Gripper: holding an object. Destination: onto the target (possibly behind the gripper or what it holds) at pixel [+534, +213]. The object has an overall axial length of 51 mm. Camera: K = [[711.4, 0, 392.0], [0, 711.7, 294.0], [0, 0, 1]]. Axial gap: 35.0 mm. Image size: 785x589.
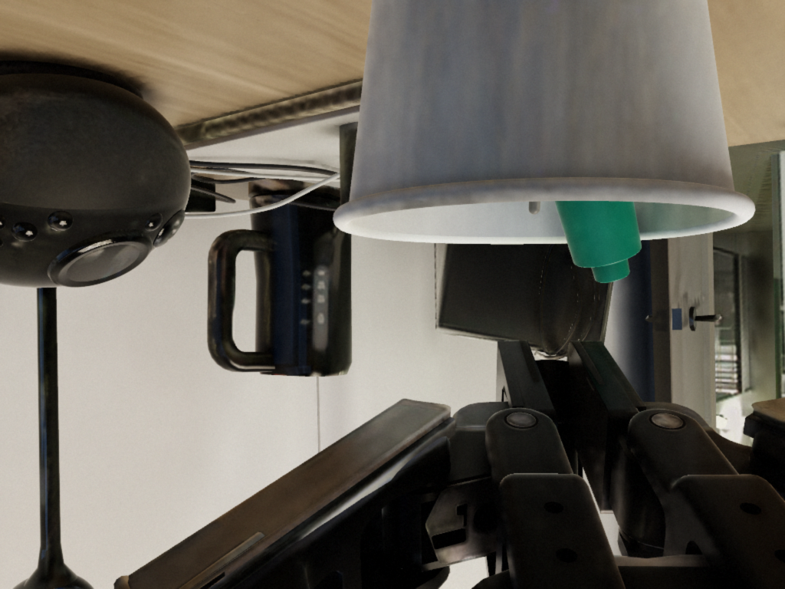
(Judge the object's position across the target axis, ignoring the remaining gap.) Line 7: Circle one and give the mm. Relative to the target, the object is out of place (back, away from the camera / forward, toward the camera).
Back, away from the camera, 4.3 mm
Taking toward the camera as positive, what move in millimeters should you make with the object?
4.3 mm
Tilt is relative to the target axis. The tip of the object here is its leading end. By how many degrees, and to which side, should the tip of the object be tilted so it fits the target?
2° to the right
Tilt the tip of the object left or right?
Right
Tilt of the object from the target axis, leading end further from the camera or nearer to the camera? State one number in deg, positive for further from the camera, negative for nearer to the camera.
18
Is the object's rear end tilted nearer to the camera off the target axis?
Yes
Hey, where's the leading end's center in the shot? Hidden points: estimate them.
[545, 365]
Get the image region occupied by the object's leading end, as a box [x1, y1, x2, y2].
[518, 359, 572, 370]
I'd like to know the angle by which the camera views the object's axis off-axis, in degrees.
78
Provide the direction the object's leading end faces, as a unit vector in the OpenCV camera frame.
[0.01, -0.95, 0.31]
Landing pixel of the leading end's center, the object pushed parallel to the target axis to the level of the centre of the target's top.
[542, 215]
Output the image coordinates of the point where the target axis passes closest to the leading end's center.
[537, 367]
